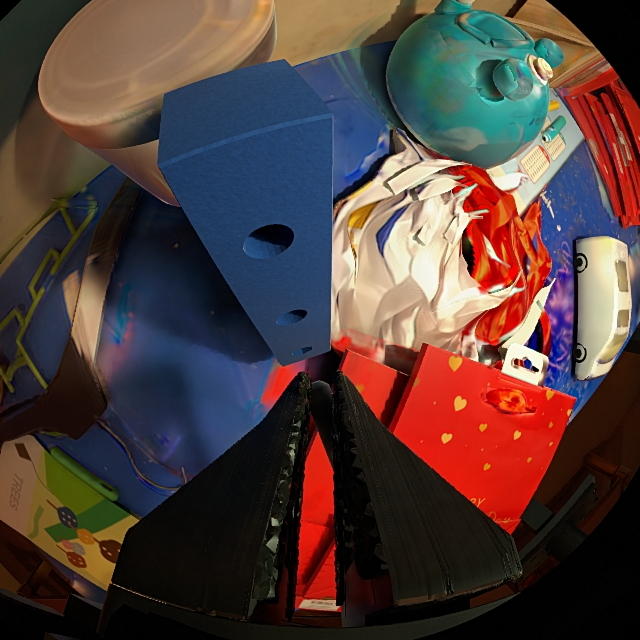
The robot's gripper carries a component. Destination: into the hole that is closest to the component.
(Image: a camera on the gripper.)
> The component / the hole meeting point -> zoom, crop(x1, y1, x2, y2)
crop(140, 240, 360, 460)
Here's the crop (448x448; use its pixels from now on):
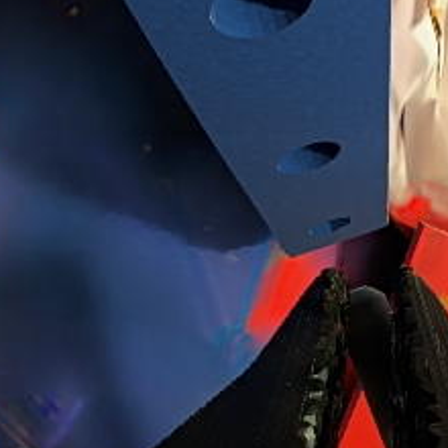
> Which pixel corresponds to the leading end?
(354, 290)
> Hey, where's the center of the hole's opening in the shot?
(308, 158)
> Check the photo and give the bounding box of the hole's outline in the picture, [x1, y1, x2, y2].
[276, 141, 340, 173]
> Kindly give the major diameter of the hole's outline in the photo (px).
67 px
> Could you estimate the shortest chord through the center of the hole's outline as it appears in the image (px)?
26 px
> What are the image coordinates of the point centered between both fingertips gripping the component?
(369, 298)
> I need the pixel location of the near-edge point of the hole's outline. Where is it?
(304, 145)
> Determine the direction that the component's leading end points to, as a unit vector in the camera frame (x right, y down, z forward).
[-0.34, -0.94, 0.09]
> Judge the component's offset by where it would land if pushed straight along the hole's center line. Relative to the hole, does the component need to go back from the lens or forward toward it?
Back from the lens, 4 mm.
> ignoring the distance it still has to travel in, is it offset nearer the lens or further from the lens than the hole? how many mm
nearer the lens, 4 mm
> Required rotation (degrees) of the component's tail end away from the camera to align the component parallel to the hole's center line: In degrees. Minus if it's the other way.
-14.9
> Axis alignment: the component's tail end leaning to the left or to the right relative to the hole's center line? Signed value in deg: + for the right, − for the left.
0.6
